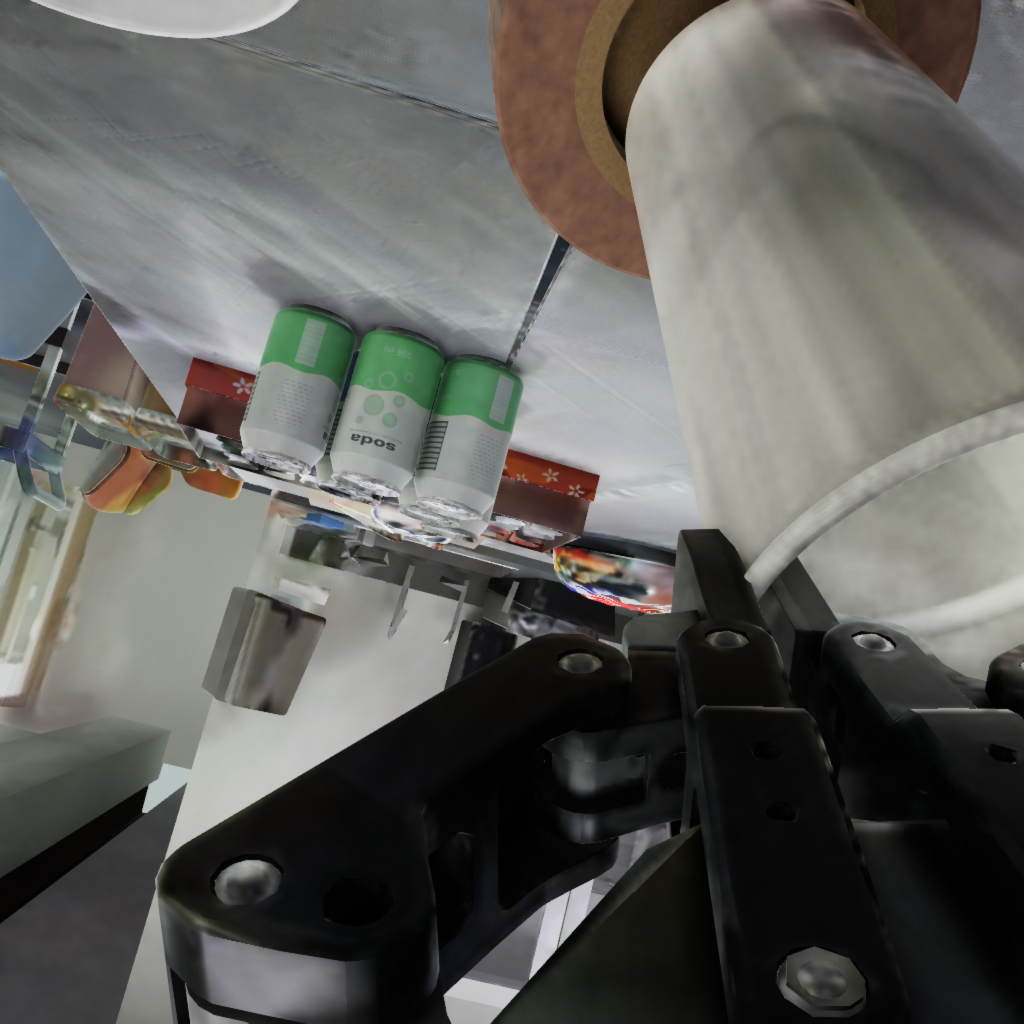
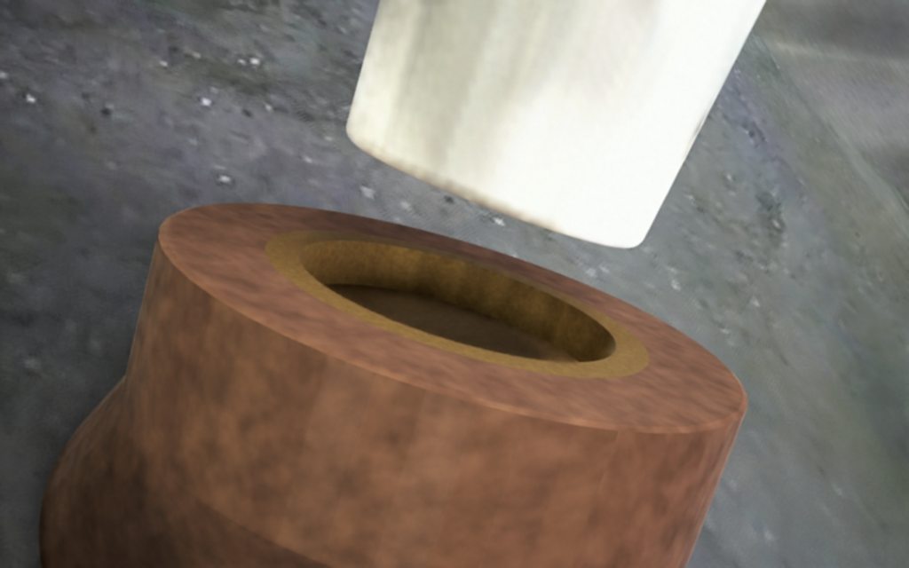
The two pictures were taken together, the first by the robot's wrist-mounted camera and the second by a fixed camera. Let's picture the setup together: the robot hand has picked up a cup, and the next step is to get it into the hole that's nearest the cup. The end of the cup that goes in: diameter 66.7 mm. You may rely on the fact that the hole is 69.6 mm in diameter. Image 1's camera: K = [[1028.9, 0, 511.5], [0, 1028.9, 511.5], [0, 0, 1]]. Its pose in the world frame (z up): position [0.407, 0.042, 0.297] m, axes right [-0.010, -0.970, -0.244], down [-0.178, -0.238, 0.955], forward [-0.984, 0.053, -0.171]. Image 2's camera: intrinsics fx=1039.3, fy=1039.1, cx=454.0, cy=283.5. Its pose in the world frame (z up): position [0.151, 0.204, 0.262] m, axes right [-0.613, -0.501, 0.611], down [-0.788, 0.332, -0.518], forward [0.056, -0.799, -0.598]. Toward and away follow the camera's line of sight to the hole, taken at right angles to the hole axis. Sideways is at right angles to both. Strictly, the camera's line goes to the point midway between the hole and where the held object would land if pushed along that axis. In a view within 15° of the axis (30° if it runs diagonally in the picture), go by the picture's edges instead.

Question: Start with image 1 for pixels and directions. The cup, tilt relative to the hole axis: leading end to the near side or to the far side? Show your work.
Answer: Leading end at (754, 120)
50 mm back along its center line: (817, 239)
If it were straight, that would be at (808, 227)
The difference has a component of 15.3 px to the far side
At about 3.78 px/mm, that's 15.3 / 3.78 = 4.0 mm
Its rear end leans asin(4.0 / 50) = 5° that way, so its leading end points to the near side
So: near side
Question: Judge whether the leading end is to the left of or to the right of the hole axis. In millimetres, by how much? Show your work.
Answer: Leading end at (754, 120), hole at (734, 79)
Gap along the axis ≈ 23.2 mm
Pushed straight in, it lands at (734, 80)
Its miss has a component of 0.1 px left
Scale that way ≈ 4.1 px/mm
Offset = 0.1 / 4.1 = 0.0 mm
So: 0.0 mm
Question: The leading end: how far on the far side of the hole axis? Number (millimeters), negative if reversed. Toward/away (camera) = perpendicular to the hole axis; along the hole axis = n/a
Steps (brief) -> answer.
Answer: Image 1: leading end at (754, 120), hole at (734, 79)
Image 2: leading end at (491, 192), hole at (459, 295)
Let g be the gap along the axis, d the offset away from image 1's camera, and s the offset to the right in image 1
s ≈ 0.0 mm
In image 1 it looks 10.8 mm out along the axis: 0.46 g + 0.89 d = 10.8
In image 2 it looks 22.5 mm out along the axis: 0.97 g + 0.07 d + 0.22 s = 22.5
Solving: g = 23.2 mm, d = 0.2 mm
So: 0.2
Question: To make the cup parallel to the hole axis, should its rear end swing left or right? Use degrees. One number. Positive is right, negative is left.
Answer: -1
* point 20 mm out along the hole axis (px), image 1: (751, 114)
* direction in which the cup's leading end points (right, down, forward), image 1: [-0.12, -0.76, 0.64]
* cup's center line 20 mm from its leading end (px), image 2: (526, 100)
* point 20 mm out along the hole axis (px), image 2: (486, 206)
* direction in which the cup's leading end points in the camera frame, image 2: [-0.35, 0.92, 0.19]
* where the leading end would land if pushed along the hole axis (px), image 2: (459, 295)
